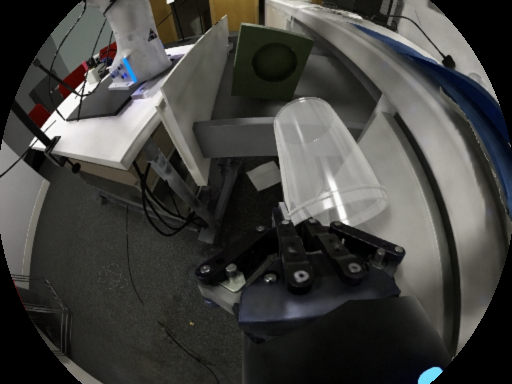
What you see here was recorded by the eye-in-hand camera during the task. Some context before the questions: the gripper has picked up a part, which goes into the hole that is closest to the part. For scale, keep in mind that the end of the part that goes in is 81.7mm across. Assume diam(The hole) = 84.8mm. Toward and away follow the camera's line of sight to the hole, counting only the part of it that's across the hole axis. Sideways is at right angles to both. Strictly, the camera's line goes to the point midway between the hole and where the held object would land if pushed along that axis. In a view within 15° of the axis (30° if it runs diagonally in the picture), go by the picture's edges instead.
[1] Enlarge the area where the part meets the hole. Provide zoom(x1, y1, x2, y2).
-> zoom(150, 10, 420, 280)
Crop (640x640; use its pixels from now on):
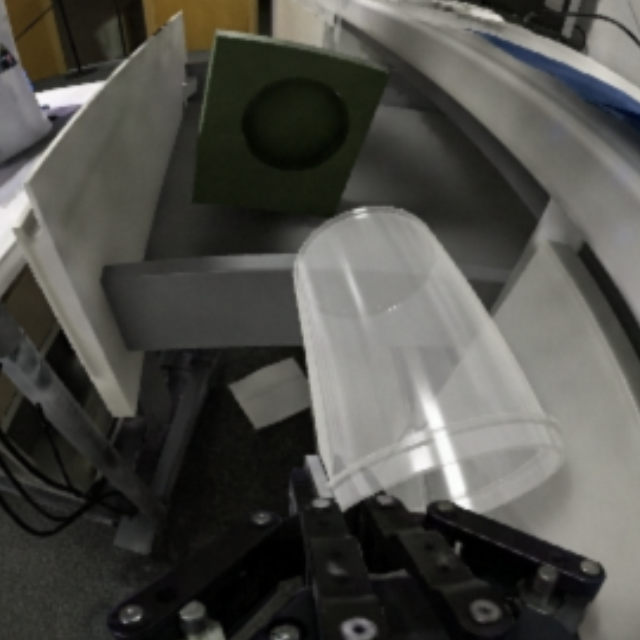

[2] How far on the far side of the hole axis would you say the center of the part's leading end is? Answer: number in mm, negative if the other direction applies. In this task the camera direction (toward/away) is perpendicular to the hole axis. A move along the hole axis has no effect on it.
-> +17.4

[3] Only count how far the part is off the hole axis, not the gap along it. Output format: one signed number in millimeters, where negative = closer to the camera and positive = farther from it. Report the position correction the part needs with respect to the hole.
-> -17.4

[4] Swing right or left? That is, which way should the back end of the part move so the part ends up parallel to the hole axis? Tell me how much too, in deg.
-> 0°

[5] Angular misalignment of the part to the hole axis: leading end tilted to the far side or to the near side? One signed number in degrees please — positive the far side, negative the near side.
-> 0
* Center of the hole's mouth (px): [296, 126]
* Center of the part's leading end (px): [366, 266]
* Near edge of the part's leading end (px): [341, 211]
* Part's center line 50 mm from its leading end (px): [395, 337]
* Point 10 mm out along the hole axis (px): [298, 130]
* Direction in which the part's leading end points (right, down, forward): [-0.11, -0.88, 0.46]
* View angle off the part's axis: 45°

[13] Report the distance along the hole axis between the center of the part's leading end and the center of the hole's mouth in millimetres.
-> Hard to tell at this size: roughly 142 to 179 mm. A closer look would settle it.
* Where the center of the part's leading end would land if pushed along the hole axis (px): [306, 142]
